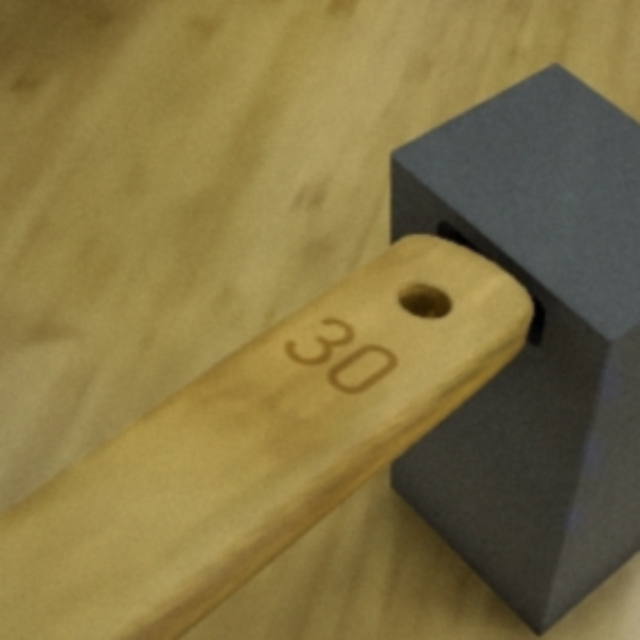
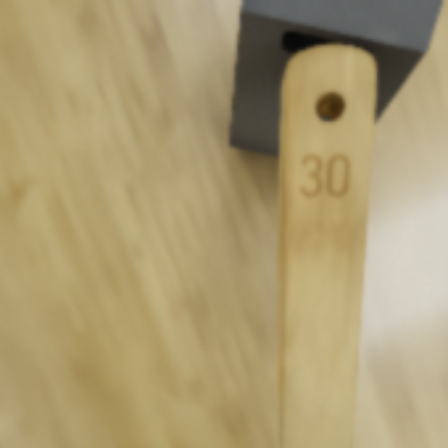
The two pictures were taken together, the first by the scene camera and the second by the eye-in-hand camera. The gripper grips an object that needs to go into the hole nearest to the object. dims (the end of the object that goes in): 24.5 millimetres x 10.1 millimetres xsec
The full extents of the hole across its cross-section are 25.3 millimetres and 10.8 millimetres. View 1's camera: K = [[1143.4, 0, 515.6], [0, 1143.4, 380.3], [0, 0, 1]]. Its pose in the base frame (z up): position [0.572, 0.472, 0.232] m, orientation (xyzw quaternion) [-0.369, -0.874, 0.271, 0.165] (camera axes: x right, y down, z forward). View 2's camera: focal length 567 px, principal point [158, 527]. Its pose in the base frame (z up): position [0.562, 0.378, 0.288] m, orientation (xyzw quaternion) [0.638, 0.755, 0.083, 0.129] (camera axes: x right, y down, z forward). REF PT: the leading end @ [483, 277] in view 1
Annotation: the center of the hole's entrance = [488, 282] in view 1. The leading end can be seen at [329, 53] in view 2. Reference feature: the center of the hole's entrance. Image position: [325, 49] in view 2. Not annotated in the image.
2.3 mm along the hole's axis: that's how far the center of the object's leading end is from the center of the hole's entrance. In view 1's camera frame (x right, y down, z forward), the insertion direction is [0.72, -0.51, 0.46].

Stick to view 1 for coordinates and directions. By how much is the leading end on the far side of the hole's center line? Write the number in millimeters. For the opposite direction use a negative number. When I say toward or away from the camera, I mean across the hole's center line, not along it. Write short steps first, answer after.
View 1: leading end at [483, 277], hole at [488, 282]
View 2: leading end at [329, 53], hole at [325, 49]
Let g be the gap along the axis, d the offset away from view 1's camera, and s the offset downward in view 1
s ≈ -1.2 mm
In view 1 it looks 0.2 mm out along the axis: 0.87 g + 0.49 d = 0.2
In view 2 it looks 1.1 mm across the axis (right is positive): -0.57 d + 0.82 s = 1.1
Solving: g = 2.3 mm, d = -3.7 mm
=> -3.7
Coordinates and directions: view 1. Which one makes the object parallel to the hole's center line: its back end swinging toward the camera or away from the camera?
away
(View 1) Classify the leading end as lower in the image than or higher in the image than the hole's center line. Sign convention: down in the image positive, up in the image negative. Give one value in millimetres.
-1.2
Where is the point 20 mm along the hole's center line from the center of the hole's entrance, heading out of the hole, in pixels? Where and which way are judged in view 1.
[392, 345]
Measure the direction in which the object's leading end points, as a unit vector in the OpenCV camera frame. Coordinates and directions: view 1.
[0.53, -0.49, 0.70]
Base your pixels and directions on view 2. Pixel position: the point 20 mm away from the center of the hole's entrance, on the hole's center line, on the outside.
[304, 130]
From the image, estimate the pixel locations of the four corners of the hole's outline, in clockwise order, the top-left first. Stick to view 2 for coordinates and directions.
[284, 28], [375, 49], [364, 69], [279, 49]
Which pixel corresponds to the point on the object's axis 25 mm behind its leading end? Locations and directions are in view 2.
[324, 148]
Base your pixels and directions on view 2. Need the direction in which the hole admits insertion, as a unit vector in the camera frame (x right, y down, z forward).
[0.22, -0.93, -0.30]
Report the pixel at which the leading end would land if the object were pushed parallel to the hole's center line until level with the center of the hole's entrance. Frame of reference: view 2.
[331, 43]
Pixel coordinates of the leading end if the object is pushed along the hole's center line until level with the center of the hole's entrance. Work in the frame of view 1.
[494, 270]
